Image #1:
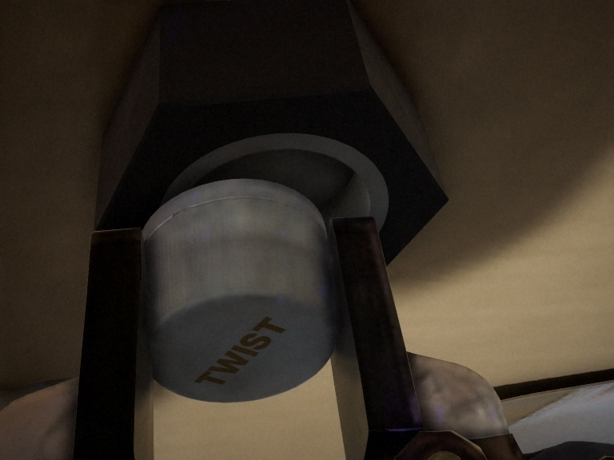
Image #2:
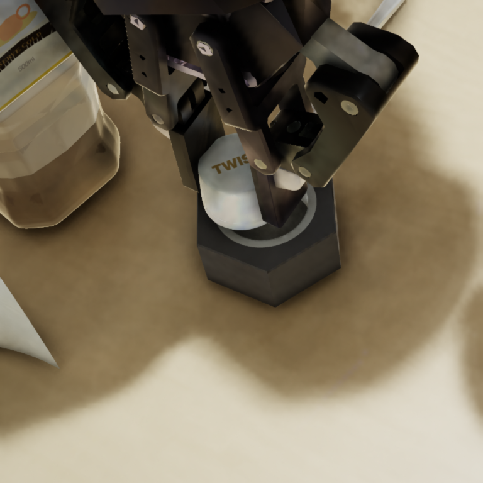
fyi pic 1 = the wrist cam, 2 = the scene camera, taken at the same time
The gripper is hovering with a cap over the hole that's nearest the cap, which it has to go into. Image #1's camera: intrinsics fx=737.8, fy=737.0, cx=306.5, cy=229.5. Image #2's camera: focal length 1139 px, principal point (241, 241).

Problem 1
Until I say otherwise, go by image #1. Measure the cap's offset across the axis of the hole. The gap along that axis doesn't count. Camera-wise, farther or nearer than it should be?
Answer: Farther
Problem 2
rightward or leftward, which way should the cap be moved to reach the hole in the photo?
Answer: rightward
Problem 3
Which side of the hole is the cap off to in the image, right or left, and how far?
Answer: Left, 7.4 mm
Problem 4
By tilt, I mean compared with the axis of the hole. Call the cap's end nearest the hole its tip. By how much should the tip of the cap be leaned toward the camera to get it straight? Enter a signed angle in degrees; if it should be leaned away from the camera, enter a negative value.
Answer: 2°
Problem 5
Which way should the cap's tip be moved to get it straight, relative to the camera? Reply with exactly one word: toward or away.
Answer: toward
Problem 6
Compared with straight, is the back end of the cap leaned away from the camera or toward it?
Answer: Toward the camera
